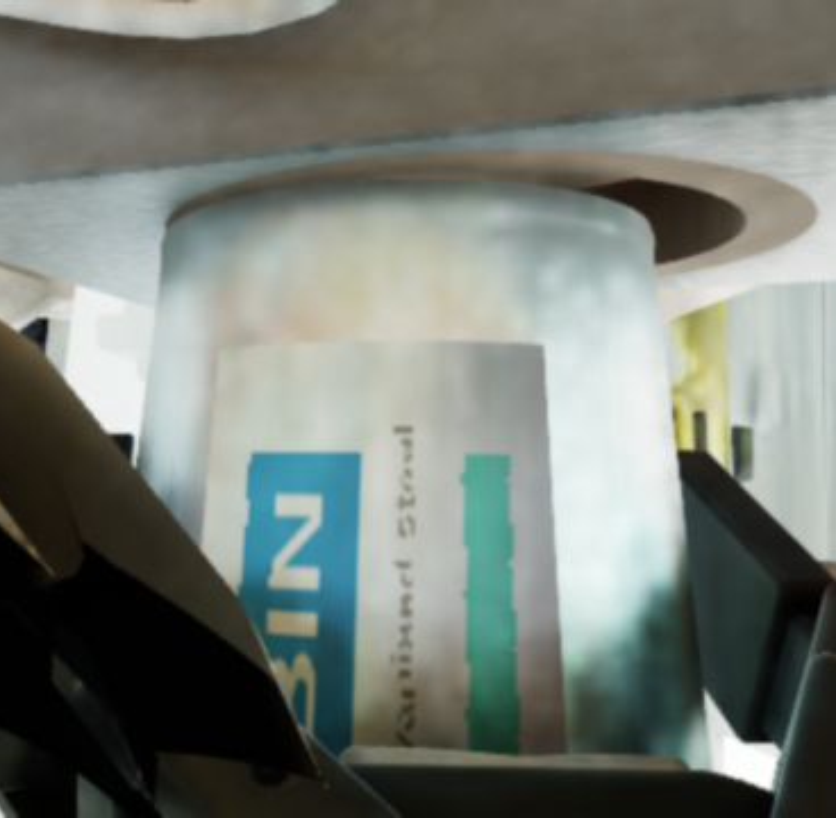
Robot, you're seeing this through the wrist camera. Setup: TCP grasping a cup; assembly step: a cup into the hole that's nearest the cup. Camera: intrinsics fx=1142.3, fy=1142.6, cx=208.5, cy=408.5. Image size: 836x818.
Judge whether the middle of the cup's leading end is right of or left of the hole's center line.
left
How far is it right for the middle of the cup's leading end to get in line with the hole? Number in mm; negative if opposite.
10
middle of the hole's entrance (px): [471, 238]
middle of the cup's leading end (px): [399, 243]
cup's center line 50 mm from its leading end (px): [396, 614]
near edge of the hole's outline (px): [482, 170]
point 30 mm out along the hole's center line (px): [468, 460]
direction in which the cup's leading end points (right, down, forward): [0.02, -1.00, 0.08]
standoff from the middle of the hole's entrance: 1 mm
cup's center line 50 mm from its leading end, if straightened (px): [393, 614]
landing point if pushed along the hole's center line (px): [399, 238]
